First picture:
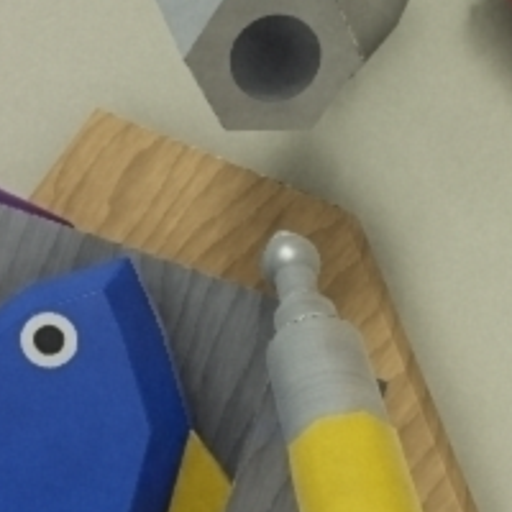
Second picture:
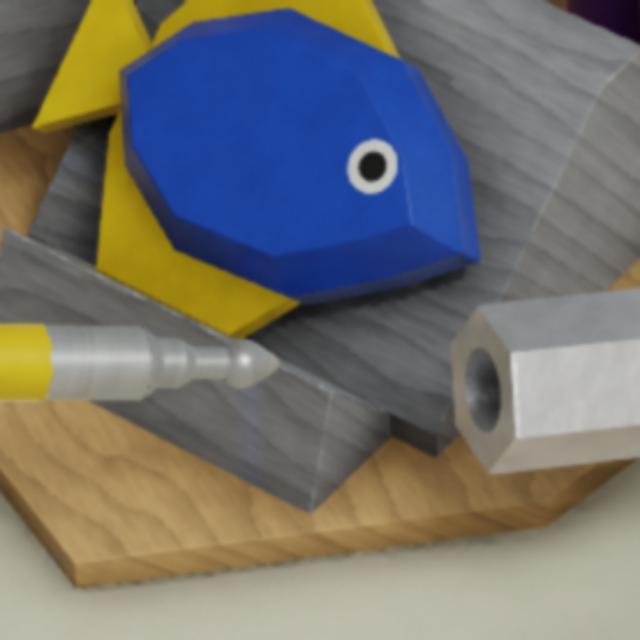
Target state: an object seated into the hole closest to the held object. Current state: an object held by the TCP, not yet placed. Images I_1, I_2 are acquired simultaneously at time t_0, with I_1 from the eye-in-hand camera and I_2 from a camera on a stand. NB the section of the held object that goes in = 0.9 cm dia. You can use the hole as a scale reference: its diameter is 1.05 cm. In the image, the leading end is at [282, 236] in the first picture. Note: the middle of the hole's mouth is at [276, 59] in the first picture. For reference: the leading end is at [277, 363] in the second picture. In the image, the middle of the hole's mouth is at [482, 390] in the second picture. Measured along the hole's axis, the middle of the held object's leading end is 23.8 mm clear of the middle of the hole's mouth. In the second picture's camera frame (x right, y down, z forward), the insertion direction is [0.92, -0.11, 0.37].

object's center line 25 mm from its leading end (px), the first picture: [330, 408]
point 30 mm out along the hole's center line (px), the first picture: [358, 206]
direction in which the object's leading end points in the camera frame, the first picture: [-0.28, -0.71, 0.65]
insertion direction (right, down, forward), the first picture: [-0.38, -0.67, 0.64]
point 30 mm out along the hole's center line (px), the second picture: [255, 415]
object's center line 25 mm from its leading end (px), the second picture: [81, 363]
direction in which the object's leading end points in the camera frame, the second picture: [0.94, -0.01, 0.35]
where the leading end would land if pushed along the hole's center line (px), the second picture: [455, 344]
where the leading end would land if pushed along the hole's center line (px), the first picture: [227, 118]
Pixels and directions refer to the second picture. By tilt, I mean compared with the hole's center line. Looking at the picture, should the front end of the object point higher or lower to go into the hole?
higher
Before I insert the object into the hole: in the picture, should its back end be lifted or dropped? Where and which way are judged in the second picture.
Dropped
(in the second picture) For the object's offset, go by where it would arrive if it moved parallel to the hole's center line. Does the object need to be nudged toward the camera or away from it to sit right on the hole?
Toward it
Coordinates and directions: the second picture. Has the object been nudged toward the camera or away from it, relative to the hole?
Away from it
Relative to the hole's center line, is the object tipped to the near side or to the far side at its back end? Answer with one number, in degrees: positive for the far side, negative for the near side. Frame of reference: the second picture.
1
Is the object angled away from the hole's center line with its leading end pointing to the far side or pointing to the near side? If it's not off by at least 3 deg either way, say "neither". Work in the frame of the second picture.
neither
